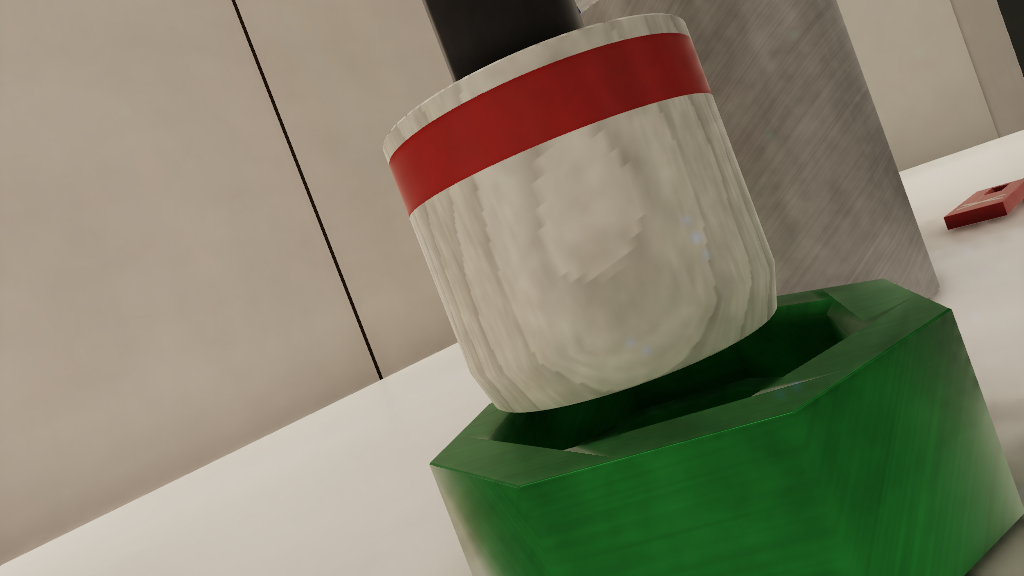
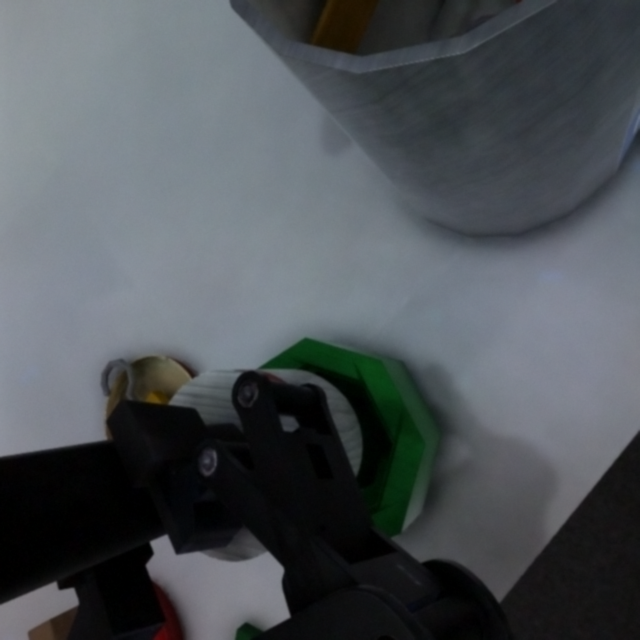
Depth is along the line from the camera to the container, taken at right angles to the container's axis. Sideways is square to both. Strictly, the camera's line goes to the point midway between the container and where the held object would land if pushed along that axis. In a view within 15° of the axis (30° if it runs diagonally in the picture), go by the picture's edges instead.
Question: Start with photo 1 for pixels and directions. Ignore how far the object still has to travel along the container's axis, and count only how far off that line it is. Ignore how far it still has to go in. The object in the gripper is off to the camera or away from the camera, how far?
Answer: Away from the camera, 2 mm.

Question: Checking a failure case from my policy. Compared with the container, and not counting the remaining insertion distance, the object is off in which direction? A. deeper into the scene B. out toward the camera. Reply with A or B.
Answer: A

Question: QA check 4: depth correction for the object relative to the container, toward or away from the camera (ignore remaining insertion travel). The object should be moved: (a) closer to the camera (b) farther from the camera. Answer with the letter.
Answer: a

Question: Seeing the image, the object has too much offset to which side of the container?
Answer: The left

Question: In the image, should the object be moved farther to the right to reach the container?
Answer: Yes

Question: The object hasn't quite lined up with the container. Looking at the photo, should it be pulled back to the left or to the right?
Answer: It should be pulled back to the right.
